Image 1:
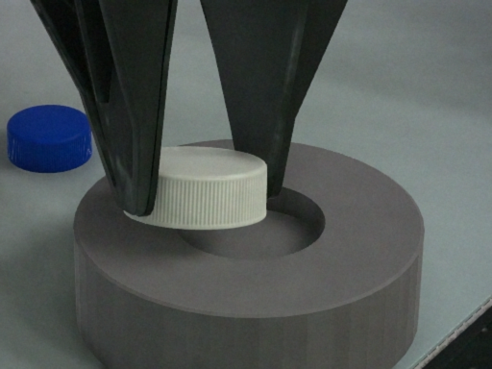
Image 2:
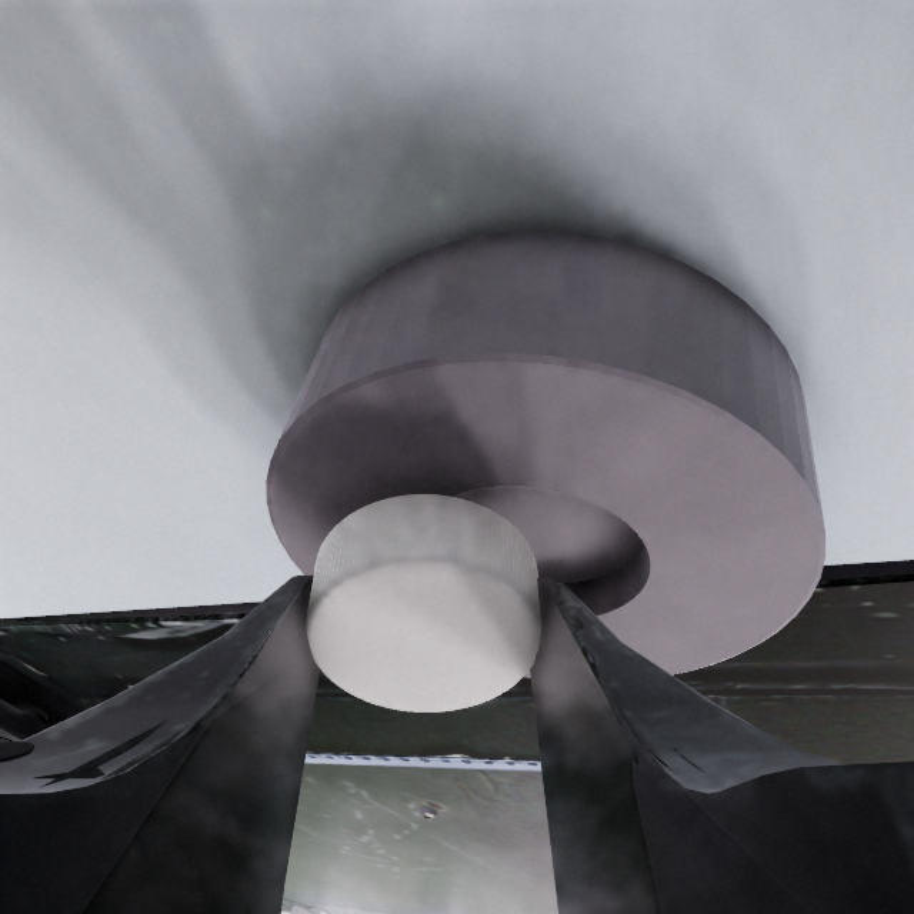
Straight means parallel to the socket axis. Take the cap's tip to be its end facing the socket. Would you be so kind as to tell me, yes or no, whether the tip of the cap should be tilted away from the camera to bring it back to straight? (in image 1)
Yes

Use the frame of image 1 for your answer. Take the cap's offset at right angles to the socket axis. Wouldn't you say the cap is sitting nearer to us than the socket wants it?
Yes

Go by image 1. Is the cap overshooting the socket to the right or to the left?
left
